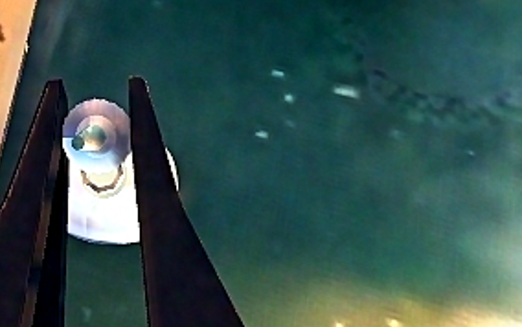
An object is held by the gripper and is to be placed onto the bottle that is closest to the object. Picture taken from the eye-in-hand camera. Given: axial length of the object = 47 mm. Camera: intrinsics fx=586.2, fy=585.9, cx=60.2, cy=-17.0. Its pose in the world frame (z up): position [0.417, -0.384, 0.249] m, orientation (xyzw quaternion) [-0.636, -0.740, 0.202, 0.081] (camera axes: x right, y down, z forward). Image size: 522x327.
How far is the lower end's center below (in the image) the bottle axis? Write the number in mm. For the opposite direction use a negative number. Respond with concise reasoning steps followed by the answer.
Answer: Lower end at (100, 134), bottle at (101, 170)
Gap along the axis ≈ 32.5 mm
Pushed straight on, it lands at (108, 153)
Its miss has a component of 16.2 px up in the image
Scale that way ≈ 3.61 px/mm
Offset = 16.2 / 3.61 = 4.5 mm
=> -4.5
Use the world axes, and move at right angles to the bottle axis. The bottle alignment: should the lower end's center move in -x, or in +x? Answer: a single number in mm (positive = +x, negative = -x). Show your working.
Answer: Move right ≈ -2.3 mm, along [-0.18, 0.98, 0.00]
Move down in the image ≈ 4.5 mm, along [0.98, 0.18, 0.00]
x: -2.3 × -0.18 + 4.5 × 0.98 = 4.8 mm
=> 4.8
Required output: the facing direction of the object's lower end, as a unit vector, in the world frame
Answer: [-0.19, -0.02, -0.98]
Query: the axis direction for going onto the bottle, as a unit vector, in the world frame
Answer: [0.00, 0.00, -1.00]
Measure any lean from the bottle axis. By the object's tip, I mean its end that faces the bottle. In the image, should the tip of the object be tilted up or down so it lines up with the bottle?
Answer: down
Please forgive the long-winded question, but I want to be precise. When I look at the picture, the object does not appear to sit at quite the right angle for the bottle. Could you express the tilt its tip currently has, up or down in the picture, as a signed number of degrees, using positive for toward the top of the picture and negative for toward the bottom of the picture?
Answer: +11°
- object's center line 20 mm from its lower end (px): (92, 137)
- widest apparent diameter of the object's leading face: 71 px
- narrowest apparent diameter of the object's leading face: 68 px
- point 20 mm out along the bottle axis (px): (95, 161)
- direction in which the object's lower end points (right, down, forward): [0.14, 0.22, 0.96]
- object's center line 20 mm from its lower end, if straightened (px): (92, 118)
